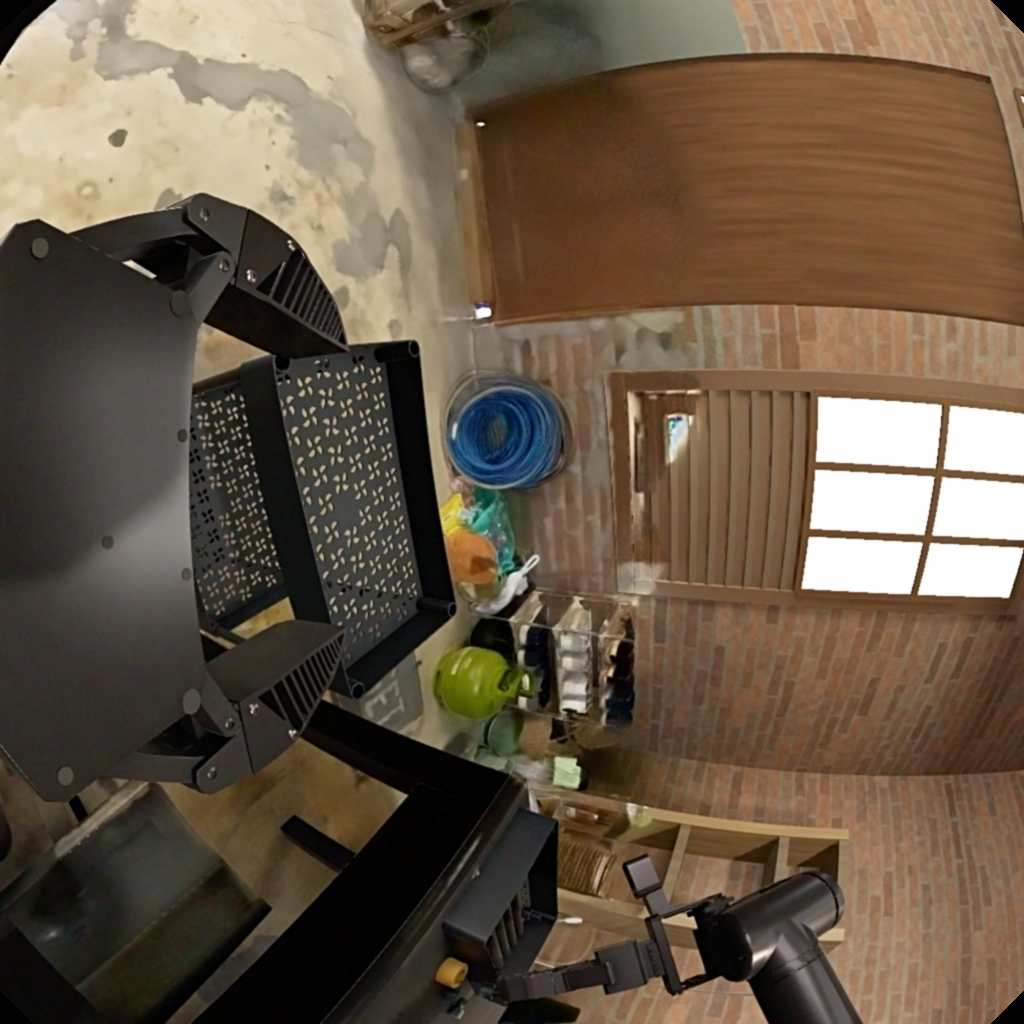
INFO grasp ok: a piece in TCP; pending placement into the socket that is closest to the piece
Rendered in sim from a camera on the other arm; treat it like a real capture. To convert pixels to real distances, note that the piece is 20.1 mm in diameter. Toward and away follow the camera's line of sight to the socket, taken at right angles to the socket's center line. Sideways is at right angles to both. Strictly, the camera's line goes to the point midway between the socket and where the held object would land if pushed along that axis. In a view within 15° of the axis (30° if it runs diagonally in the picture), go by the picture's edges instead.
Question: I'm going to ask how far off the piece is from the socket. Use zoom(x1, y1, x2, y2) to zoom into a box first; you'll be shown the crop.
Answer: zoom(440, 924, 540, 1024)
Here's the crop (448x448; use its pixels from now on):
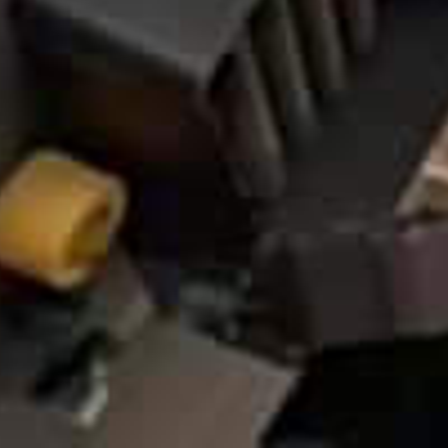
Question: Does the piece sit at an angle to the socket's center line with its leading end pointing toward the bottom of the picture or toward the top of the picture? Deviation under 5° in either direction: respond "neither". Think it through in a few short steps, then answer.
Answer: Leading end at [182, 293]
10 mm back along its center line: [223, 301]
If it were straight, that would be at [219, 308]
The difference has a component of 8.1 px toward the top of the picture
At about 3.63 px/mm, that's 8.1 / 3.63 = 2.2 mm
Its back end leans asin(2.2 / 10) = 13° that way, so its leading end points toward the bottom of the picture
So: Down
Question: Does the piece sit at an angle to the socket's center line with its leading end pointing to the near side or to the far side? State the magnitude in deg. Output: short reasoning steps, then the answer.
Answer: If it were straight, the piece would be seen about 75° from end-on
It's seen about 84° from end-on
Its back end leans 84 - 75 = 9° to the far side, so its leading end points to the near side
So: 9° to the near side
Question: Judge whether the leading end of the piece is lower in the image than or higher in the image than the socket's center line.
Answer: Lower
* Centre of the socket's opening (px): [90, 236]
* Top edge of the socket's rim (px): [109, 203]
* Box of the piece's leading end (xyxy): [172, 258, 192, 327]
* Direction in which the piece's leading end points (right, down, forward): [-0.98, -0.07, 0.19]
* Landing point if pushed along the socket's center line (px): [74, 245]
